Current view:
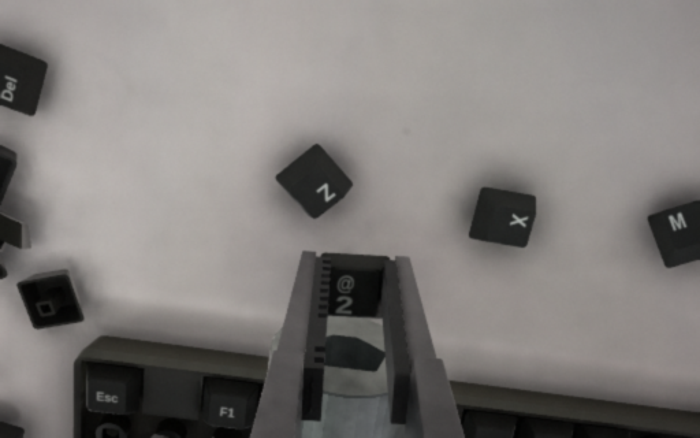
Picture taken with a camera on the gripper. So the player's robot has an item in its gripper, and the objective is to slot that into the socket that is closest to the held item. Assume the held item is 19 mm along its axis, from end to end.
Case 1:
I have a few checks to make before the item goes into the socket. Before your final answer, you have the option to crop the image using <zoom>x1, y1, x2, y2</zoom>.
<zoom>270, 250, 430, 410</zoom>
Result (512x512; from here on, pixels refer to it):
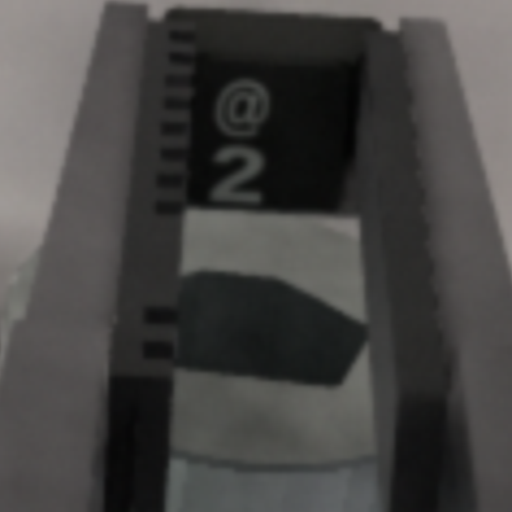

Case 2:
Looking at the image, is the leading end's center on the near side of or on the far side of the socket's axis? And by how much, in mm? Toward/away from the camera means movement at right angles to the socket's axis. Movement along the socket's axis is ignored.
far side, 3.2 mm

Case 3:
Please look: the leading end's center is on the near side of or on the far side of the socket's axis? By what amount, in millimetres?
far side, 3.2 mm

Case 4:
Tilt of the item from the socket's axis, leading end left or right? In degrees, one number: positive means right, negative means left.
+4

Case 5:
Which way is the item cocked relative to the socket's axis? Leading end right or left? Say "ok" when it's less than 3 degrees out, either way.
right
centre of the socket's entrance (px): (241, 323)
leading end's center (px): (260, 220)
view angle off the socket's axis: 58 degrees
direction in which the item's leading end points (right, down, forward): [-0.06, 0.93, 0.37]
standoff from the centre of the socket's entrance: 8.2 mm
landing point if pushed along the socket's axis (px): (247, 303)
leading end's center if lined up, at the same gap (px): (254, 238)
